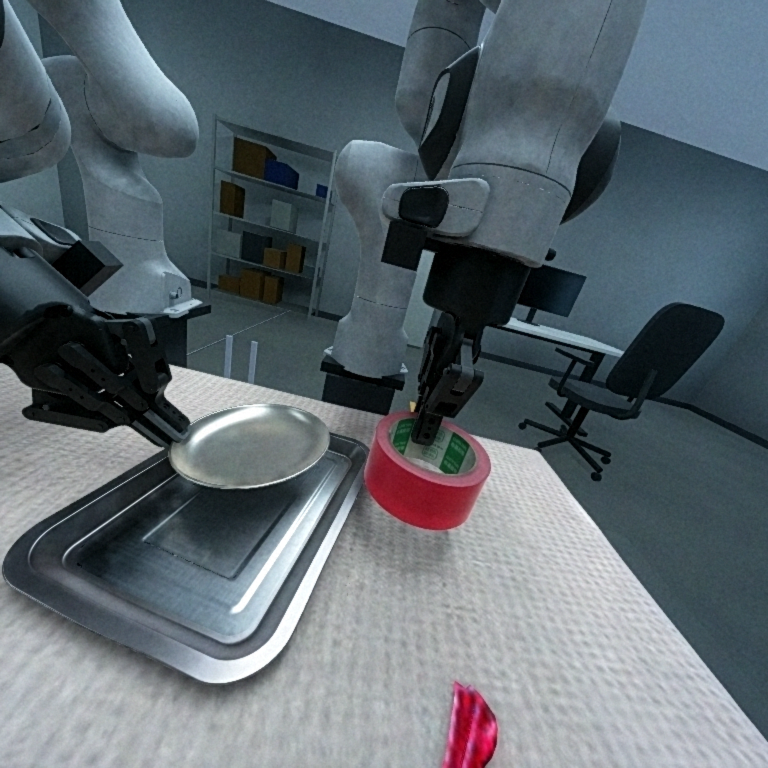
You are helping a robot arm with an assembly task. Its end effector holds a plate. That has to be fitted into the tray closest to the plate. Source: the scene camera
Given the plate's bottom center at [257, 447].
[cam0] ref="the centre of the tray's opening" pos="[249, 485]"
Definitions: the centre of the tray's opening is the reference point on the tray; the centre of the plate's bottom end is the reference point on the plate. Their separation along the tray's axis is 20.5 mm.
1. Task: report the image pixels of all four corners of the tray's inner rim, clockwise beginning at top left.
[4, 557], [249, 407], [369, 449], [250, 675]
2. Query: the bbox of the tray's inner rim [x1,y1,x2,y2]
[4, 407, 369, 675]
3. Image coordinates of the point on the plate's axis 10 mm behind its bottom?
[256, 439]
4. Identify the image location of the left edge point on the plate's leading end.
[193, 452]
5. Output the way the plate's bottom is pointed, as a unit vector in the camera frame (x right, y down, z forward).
[-0.12, 0.92, 0.38]
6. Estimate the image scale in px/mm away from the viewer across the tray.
0.8
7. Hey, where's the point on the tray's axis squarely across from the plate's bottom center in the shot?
[251, 467]
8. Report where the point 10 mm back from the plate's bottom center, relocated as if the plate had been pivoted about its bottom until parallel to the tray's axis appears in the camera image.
[258, 439]
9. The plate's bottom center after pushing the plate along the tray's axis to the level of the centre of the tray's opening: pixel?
[255, 464]
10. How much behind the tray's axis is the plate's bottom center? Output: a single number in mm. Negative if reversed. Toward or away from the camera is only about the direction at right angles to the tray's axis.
28
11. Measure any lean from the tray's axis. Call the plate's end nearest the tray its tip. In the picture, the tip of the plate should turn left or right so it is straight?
left
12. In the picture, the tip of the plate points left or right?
right
